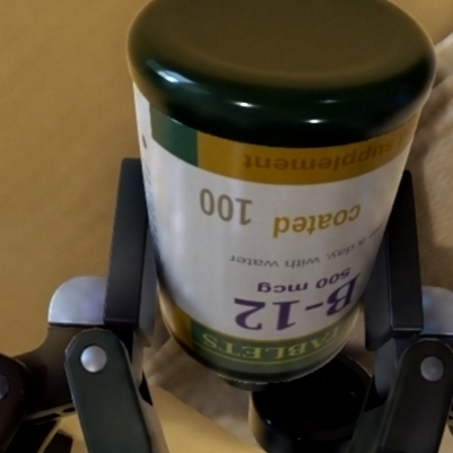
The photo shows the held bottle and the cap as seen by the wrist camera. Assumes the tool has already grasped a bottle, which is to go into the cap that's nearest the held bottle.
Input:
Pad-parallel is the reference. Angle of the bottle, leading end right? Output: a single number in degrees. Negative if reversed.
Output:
1

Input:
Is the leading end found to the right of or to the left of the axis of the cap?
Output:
Left

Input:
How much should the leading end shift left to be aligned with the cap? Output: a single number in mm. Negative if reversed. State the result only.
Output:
-19.3

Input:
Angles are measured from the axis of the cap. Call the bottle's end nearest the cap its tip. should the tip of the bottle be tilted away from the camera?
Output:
no

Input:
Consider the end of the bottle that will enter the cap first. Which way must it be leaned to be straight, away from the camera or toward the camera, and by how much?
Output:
Toward the camera, 15°

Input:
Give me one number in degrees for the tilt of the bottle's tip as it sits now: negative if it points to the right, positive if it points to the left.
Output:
+2°

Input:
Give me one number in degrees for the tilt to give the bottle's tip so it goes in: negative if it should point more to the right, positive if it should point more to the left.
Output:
-2°

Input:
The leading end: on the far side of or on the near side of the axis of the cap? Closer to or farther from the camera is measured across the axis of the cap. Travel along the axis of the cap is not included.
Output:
Far side

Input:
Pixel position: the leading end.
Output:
(255,344)

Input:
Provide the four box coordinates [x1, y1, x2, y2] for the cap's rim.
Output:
[264, 354, 366, 431]

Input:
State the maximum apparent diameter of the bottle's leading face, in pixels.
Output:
105 px

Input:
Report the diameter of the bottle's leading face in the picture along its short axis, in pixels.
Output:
89 px

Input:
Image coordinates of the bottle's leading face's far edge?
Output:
(262,302)

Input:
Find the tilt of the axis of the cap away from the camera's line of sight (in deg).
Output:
42°

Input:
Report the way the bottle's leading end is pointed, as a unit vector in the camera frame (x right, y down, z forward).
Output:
[-0.08, 0.63, 0.77]

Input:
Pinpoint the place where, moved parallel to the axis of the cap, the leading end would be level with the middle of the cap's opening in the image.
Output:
(253,374)

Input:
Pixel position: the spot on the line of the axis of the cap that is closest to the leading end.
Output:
(321,360)
